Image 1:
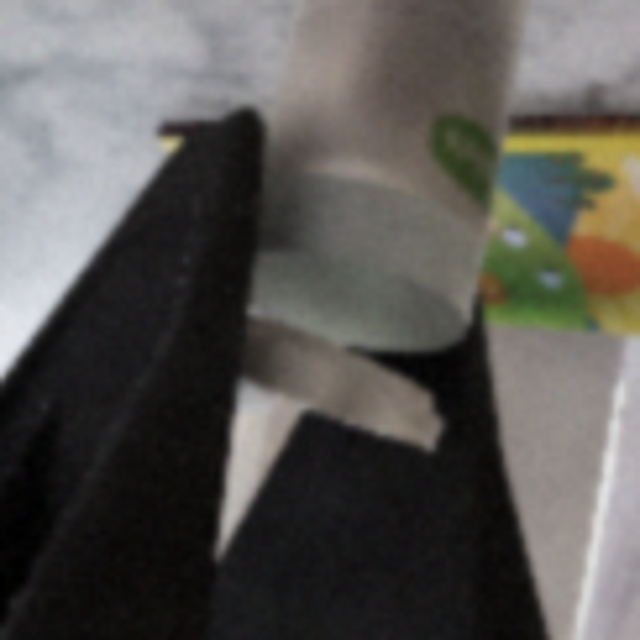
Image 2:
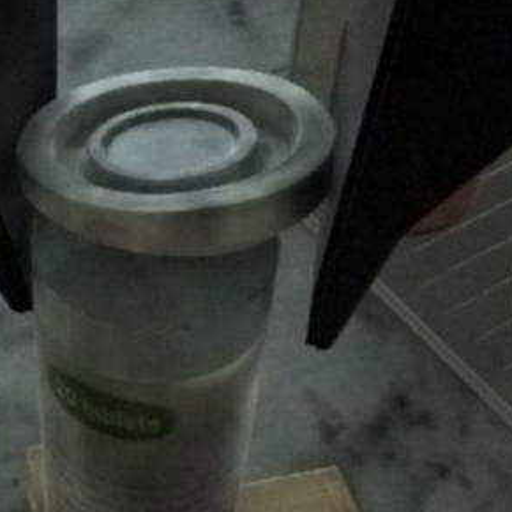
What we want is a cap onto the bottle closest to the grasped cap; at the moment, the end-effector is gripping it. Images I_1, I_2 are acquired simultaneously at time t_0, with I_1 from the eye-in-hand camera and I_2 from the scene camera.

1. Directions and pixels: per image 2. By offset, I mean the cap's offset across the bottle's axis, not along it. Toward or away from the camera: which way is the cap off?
Away from the camera
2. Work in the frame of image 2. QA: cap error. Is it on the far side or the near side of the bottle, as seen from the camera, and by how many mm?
Far side, 3.3 mm
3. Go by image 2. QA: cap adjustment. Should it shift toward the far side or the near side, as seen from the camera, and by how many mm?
Near side, 3.3 mm
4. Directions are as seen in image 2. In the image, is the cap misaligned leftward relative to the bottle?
No
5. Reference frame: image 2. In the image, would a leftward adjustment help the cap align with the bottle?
Yes
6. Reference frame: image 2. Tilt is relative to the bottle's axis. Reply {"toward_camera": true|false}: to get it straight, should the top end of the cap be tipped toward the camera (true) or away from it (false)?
{"toward_camera": true}
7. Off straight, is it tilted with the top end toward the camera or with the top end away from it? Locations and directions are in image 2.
Top away
